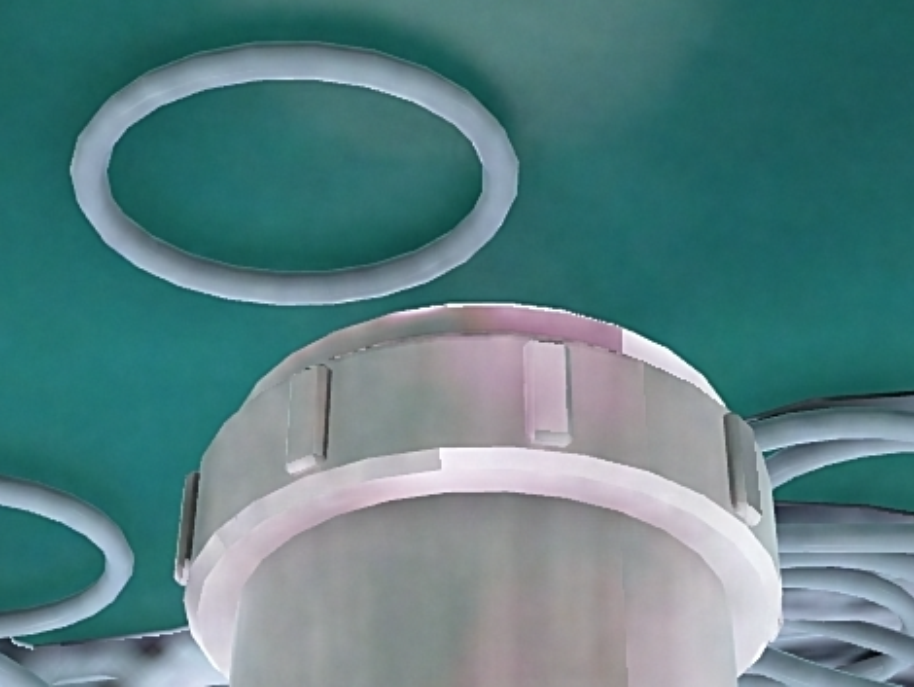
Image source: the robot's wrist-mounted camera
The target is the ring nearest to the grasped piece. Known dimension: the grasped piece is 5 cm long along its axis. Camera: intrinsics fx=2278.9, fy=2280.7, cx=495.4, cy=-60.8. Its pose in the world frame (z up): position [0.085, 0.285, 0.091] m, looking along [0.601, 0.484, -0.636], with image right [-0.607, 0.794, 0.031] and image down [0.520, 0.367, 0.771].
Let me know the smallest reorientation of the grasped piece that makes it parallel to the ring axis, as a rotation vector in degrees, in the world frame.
[-5, 4, 0]

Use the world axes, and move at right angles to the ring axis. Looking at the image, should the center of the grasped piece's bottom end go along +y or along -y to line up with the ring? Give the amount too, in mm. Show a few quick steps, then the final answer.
Move right ≈ -10.1 mm, along [-0.58, 0.82, 0.00]
Move to the far side ≈ -5.9 mm, along [0.82, 0.58, 0.00]
y: -10.1 × 0.82 + -5.9 × 0.58 = -11.7 mm
=> 11.7 mm -y

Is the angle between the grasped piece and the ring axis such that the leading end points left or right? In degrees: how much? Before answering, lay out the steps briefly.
Leading end at (483, 445)
10 mm back along its center line: (483, 616)
If it were straight, that would be at (488, 626)
The difference has a component of 6.0 px left
At about 19.91 px/mm, that's 6.0 / 19.91 = 0.3 mm
Its tail end leans asin(0.3 / 10) = 2° that way, so its leading end points right
=> 2° right

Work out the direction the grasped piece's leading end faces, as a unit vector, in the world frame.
[0.07, 0.09, -0.99]

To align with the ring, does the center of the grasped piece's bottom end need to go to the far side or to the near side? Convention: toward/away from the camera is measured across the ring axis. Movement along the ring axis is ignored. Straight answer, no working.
near side

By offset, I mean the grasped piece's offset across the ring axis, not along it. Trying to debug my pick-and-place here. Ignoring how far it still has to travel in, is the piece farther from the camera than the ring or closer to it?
Farther

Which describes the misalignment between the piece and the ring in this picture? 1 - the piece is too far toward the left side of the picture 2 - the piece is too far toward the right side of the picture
2

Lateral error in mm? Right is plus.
10.1 mm

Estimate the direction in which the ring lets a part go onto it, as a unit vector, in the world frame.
[0.00, 0.00, -1.00]

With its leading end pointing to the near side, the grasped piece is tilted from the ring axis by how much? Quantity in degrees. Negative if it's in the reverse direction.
-6

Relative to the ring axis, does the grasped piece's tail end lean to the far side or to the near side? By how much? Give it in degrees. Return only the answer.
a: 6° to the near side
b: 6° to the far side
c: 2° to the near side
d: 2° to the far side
a

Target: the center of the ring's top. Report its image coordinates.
(295, 195)

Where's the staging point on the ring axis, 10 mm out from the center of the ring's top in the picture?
(290, 358)

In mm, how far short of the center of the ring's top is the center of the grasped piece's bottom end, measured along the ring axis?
12.0 mm

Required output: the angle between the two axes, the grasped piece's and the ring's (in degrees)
6
